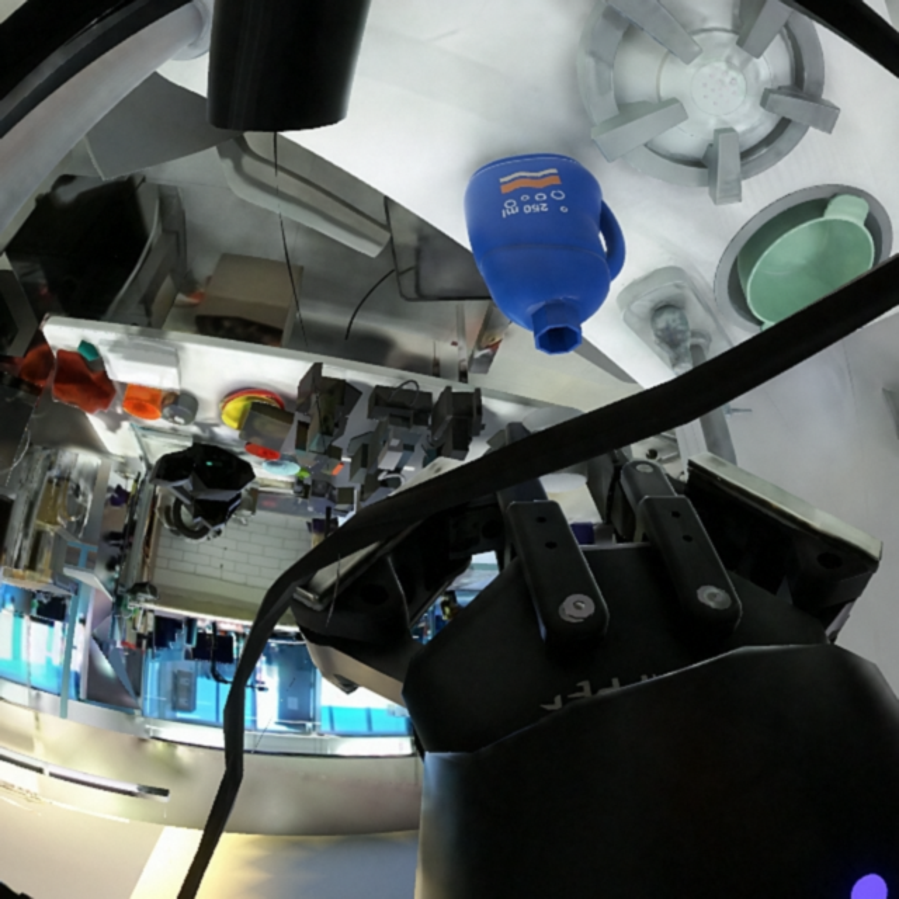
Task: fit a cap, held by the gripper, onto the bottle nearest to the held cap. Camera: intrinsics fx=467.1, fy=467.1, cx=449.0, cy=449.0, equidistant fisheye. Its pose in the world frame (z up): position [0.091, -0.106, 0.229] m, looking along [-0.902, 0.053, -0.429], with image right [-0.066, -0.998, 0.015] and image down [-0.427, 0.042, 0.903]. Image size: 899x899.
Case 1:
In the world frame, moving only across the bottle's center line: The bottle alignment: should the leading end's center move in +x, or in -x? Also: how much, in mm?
+x, 4 mm
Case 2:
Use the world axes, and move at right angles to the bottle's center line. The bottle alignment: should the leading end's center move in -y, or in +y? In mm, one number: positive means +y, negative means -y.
-5
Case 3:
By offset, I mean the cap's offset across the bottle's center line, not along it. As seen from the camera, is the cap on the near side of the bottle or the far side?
far
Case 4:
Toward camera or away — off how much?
3 mm away from the camera.
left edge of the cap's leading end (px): [520, 426]
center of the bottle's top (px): [558, 340]
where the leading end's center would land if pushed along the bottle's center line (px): [544, 346]
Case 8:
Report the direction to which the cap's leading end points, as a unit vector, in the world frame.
[0.01, -0.03, -1.00]
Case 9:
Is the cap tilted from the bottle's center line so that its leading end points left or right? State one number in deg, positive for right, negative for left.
2
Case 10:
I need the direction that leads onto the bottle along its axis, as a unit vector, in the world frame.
[0.00, 0.00, -1.00]
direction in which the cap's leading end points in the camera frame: [0.02, -0.91, 0.42]
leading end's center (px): [555, 422]
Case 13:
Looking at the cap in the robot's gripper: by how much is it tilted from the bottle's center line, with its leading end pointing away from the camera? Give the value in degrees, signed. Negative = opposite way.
0
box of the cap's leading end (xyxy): [521, 404, 589, 437]
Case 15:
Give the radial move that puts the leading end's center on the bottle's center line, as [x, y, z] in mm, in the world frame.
[4.2, -5.3, 0.0]
